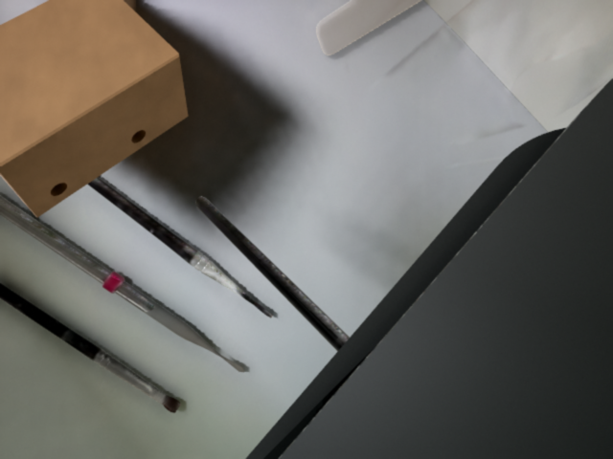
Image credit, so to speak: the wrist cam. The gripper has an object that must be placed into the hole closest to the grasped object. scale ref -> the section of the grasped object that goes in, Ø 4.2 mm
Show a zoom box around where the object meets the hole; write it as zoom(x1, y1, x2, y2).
zoom(110, 70, 320, 280)
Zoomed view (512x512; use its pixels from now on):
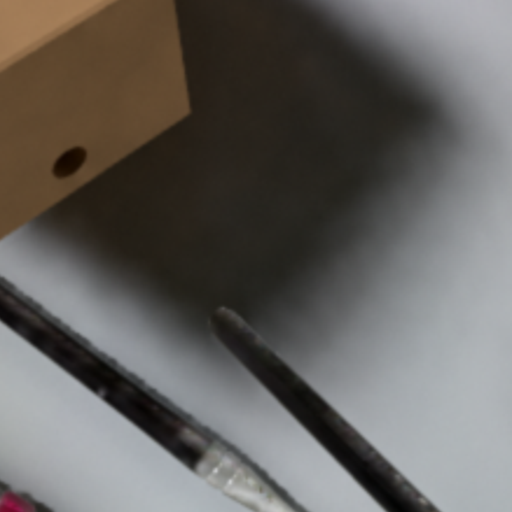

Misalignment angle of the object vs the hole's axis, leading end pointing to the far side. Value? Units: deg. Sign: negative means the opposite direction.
11
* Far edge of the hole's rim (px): [77, 170]

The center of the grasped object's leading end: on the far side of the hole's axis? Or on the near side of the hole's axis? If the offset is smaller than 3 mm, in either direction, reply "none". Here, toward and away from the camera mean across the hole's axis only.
none

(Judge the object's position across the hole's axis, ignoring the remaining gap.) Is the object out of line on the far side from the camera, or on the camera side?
On the far side from the camera, 2.3 mm.
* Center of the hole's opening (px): [69, 162]
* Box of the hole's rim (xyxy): [52, 147, 86, 178]
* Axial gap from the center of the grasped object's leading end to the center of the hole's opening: 27.5 mm
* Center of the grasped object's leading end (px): [215, 314]
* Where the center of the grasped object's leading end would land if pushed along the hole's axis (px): [75, 170]
